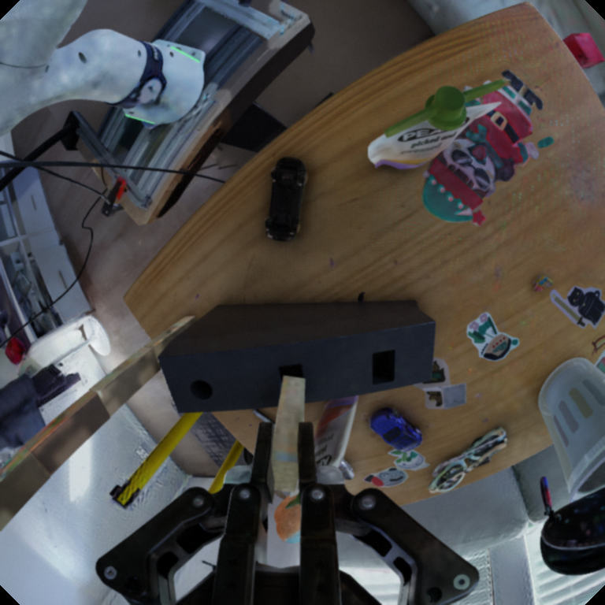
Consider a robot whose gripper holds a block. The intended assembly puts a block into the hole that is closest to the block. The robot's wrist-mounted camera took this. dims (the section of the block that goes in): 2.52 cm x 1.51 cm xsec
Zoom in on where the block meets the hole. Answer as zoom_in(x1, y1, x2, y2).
zoom_in(210, 330, 390, 510)
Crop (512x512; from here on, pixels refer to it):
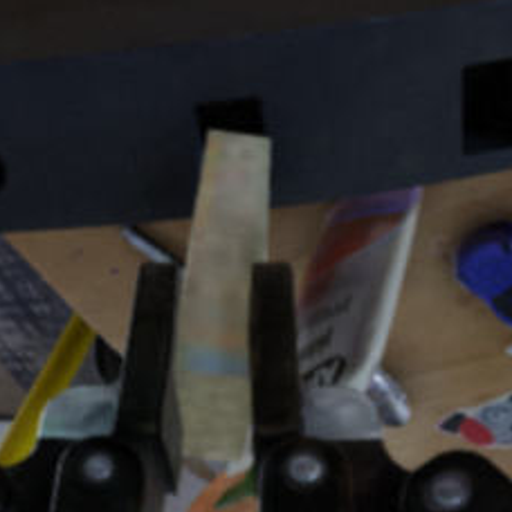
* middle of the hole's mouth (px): (231, 147)
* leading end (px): (232, 175)
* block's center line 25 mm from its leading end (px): (225, 239)
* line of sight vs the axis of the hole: 33°
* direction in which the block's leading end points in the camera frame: [0.03, -0.29, 0.96]
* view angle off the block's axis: 35°
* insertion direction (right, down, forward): [-0.06, -0.29, 0.96]
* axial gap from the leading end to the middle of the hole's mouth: 12.6 mm
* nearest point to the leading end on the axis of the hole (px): (232, 174)
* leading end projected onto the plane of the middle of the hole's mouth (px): (231, 147)
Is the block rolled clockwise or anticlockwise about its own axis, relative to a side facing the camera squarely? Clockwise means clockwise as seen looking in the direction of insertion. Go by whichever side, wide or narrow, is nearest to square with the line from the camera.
clockwise
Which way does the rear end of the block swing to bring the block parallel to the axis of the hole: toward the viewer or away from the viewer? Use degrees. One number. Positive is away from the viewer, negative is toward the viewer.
0
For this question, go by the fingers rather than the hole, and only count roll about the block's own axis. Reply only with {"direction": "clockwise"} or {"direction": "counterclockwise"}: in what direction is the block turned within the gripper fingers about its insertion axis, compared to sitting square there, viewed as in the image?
{"direction": "clockwise"}
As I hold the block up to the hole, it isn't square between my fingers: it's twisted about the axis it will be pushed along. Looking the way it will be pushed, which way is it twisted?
Clockwise
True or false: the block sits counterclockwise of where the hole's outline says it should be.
False.
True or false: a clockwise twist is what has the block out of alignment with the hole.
True
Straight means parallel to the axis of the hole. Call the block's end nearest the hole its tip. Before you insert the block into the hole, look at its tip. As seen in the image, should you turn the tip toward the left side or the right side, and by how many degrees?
The left side, 5 degrees
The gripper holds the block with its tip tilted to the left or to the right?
The tip is tilted to the right.
